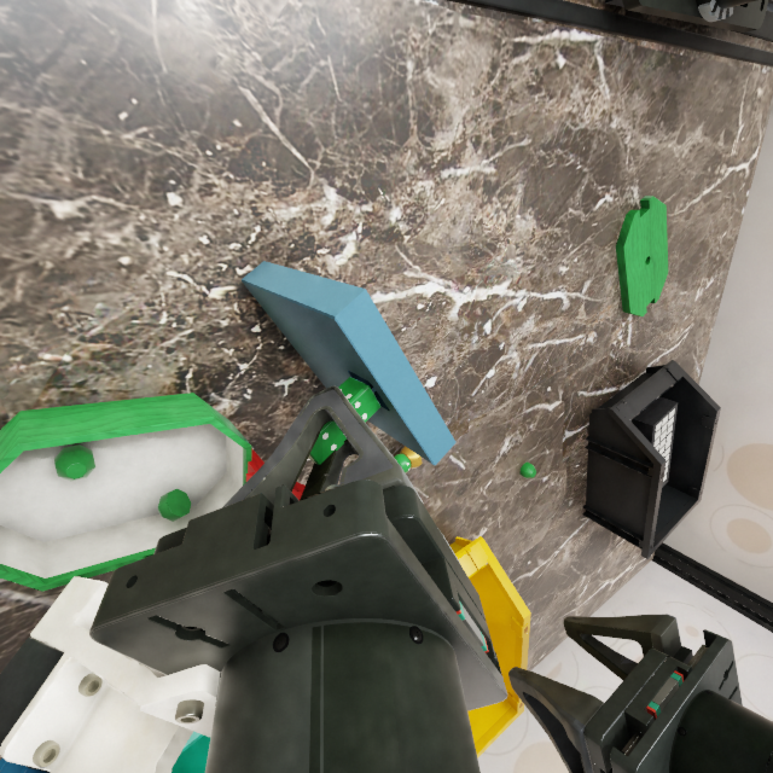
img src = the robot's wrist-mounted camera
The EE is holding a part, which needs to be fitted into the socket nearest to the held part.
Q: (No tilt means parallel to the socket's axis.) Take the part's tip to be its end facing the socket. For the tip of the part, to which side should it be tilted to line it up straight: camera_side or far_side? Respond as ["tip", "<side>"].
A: ["tip", "camera_side"]
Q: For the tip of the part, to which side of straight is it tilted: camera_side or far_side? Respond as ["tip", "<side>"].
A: ["tip", "far_side"]
